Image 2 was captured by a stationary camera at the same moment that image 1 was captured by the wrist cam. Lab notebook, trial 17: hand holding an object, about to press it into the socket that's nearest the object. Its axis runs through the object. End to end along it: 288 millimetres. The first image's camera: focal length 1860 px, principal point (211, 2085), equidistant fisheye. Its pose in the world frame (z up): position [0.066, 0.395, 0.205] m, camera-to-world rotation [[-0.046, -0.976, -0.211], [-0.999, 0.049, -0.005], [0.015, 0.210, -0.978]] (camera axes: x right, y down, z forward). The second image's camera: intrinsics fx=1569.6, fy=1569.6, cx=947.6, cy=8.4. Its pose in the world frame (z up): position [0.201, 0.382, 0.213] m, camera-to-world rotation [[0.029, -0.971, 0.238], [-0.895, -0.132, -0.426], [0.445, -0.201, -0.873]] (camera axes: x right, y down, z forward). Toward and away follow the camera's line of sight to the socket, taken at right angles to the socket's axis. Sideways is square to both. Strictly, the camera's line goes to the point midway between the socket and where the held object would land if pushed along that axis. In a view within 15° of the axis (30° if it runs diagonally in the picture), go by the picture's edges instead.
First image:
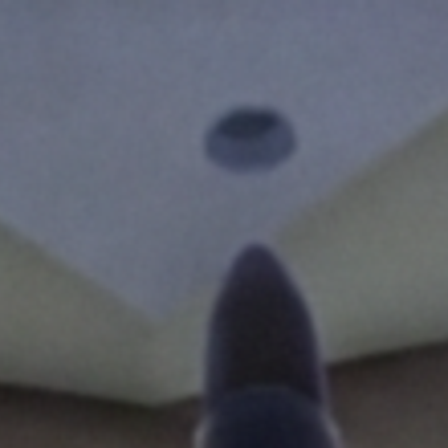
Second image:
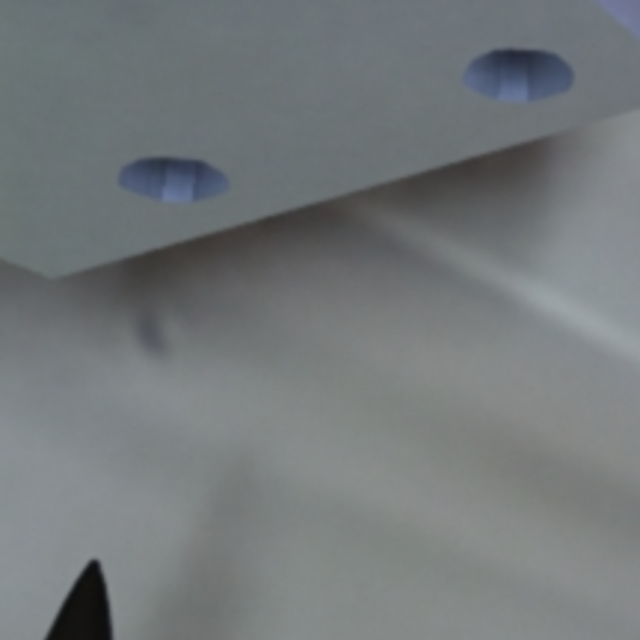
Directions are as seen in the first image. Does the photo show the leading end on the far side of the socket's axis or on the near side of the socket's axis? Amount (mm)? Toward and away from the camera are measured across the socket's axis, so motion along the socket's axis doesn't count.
2.9 mm to the near side
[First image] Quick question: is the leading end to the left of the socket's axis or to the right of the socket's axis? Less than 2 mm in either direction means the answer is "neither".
neither
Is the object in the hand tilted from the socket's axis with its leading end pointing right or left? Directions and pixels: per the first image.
right
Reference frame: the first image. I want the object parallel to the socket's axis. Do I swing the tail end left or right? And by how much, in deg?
2° right
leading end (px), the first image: (255, 243)
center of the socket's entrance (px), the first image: (249, 139)
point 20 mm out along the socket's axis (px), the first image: (264, 217)
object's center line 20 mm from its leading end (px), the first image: (261, 344)
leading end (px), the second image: (94, 560)
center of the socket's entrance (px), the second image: (173, 180)
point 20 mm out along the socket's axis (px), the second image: (138, 415)
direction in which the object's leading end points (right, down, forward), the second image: [-0.09, -0.84, 0.54]
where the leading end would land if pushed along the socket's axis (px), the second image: (156, 164)
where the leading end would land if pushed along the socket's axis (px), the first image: (233, 116)
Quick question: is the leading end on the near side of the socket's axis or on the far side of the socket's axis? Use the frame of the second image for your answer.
near side
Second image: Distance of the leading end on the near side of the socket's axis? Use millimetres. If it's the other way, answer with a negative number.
2.7
